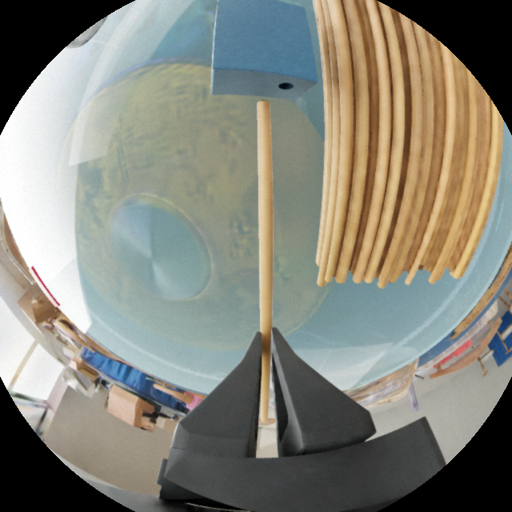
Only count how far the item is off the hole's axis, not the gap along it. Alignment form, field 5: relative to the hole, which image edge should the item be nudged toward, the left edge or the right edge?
Right edge
